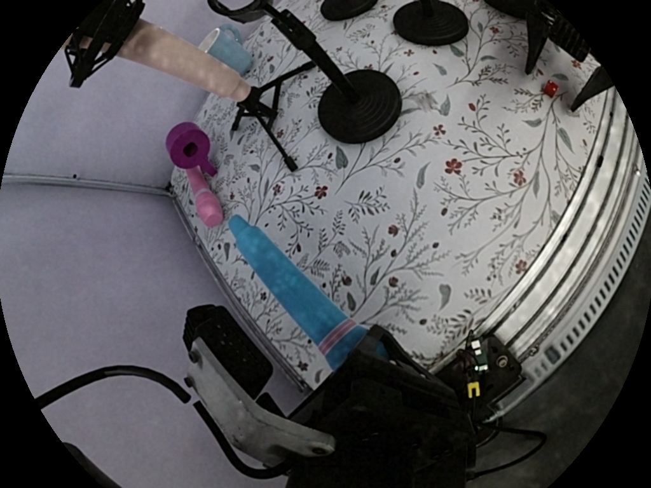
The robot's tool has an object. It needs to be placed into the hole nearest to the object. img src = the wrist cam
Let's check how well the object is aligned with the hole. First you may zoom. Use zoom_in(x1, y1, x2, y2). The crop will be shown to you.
zoom_in(120, 90, 320, 290)
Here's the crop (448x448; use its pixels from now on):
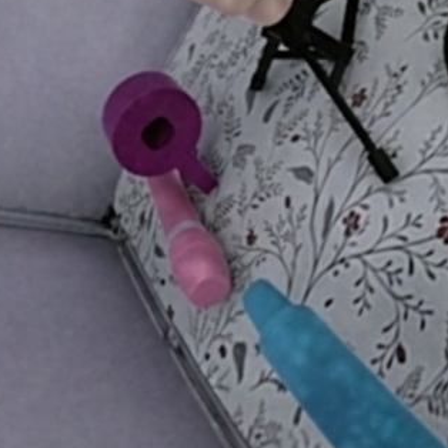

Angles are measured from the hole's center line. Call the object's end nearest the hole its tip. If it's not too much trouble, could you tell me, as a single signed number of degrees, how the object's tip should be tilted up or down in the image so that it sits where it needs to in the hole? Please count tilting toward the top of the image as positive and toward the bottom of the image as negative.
+7°

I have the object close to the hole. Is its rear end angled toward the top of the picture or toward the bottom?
Top
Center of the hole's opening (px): (158, 134)
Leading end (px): (255, 292)
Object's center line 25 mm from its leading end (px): (277, 319)
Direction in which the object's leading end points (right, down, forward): [-0.67, -0.58, 0.46]
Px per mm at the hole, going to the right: 1.3
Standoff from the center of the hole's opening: 201.8 mm
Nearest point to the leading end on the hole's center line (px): (271, 285)
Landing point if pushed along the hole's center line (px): (147, 137)
